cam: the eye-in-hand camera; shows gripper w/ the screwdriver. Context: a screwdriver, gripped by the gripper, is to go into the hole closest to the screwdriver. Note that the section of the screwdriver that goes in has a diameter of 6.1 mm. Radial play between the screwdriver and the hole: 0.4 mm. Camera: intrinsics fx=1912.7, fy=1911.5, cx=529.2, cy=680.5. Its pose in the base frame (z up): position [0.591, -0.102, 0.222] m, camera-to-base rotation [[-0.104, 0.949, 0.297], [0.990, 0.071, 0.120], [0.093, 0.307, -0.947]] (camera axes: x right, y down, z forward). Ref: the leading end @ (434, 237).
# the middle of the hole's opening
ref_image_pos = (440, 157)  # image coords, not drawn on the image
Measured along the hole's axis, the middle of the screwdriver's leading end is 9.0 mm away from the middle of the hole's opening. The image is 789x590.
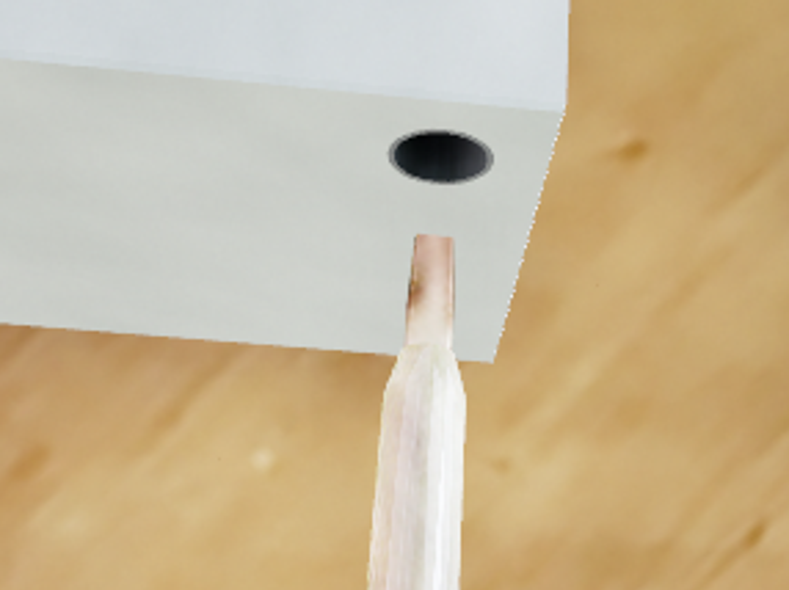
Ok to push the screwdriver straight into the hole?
Not yet. Move the screwdriver 5.5 mm further from the camera. Then push it straight in.
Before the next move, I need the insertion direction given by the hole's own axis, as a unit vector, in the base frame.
[-0.85, -0.01, -0.52]
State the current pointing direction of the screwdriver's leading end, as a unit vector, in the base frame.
[-0.85, 0.00, -0.52]
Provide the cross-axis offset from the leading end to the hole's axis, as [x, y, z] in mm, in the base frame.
[2.9, 0.5, -4.7]
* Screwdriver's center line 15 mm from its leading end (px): (421, 447)
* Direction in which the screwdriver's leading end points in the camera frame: [0.04, -0.97, 0.24]
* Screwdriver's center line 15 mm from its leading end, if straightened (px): (425, 447)
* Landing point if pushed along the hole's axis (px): (440, 116)
